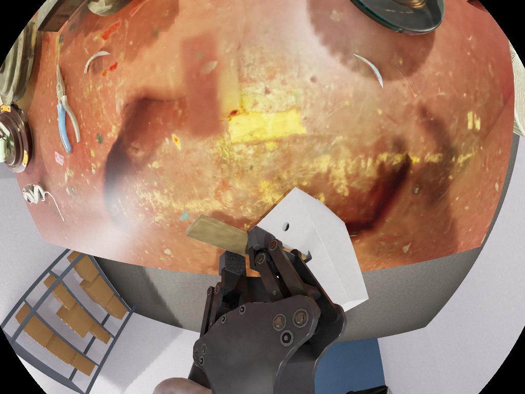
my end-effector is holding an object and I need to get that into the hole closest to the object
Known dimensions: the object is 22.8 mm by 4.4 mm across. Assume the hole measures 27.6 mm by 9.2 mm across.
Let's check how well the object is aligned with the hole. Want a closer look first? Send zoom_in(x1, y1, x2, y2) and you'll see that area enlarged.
zoom_in(220, 190, 350, 320)
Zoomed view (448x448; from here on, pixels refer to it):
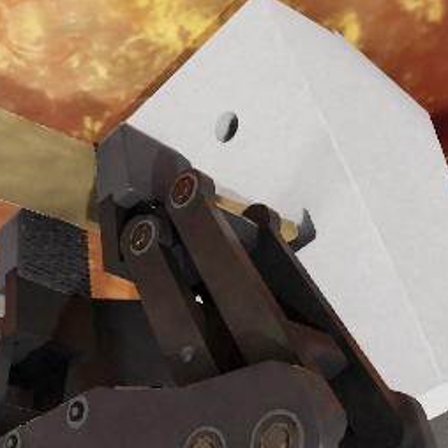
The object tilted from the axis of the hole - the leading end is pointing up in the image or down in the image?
down
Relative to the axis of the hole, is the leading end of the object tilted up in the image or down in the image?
down
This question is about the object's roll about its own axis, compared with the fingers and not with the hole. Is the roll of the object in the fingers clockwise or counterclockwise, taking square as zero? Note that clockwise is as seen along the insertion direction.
clockwise
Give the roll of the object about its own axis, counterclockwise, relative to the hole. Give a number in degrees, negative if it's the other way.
-9
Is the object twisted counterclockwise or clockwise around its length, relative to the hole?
clockwise
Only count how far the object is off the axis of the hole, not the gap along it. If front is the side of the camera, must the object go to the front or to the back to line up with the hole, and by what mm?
To the front, 1.8 mm.
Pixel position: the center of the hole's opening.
[271, 250]
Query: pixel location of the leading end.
[263, 246]
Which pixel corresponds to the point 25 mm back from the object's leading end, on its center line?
[194, 225]
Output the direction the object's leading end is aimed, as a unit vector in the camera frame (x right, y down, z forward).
[0.74, 0.41, 0.54]
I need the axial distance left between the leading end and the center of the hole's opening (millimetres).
1.4
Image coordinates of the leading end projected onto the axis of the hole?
[268, 249]
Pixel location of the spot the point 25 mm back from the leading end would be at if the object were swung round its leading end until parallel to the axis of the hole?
[192, 230]
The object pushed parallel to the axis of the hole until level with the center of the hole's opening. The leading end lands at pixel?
[266, 247]
